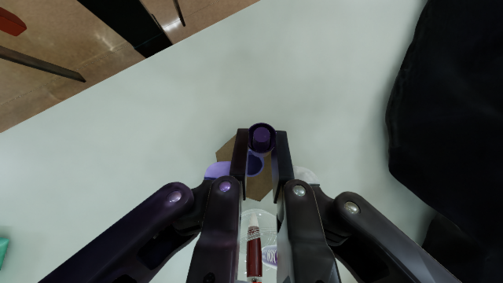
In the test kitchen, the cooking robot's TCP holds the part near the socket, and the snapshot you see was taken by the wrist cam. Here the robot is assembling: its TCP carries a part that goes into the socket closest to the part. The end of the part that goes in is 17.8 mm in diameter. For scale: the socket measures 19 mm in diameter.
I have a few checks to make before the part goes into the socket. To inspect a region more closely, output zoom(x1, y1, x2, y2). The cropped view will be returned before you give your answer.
zoom(220, 90, 320, 190)
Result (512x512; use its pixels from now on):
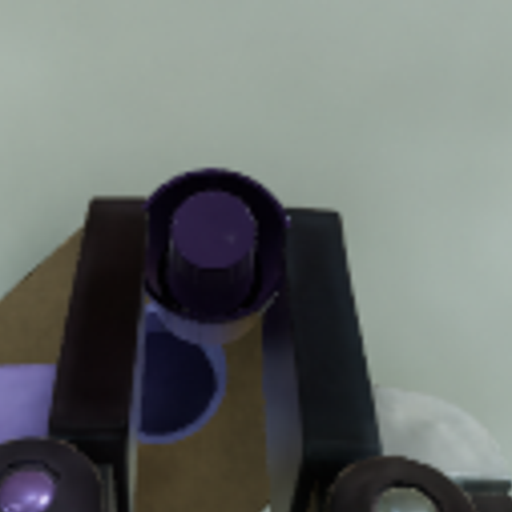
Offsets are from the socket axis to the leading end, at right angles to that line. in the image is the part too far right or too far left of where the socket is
too far right
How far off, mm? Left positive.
-8.0 mm
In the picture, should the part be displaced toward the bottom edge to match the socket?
Yes
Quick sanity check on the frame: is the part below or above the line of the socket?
Above
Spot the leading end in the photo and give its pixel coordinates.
(208,291)
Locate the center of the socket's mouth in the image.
(156,372)
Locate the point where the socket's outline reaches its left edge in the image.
(94,372)
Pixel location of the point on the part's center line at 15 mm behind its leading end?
(210,262)
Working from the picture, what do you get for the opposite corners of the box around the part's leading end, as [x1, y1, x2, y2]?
[152, 237, 265, 346]
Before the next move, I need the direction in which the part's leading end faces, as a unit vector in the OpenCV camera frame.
[0.04, 0.27, 0.96]
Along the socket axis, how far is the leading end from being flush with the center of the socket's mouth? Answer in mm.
Unclear when looking along the axis: roughly 9 to 23 mm. A look from the side would settle it.
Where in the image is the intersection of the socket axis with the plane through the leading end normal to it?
(150,357)
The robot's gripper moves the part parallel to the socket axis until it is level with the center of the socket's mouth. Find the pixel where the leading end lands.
(207,312)
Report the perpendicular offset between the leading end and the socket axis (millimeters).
12.3
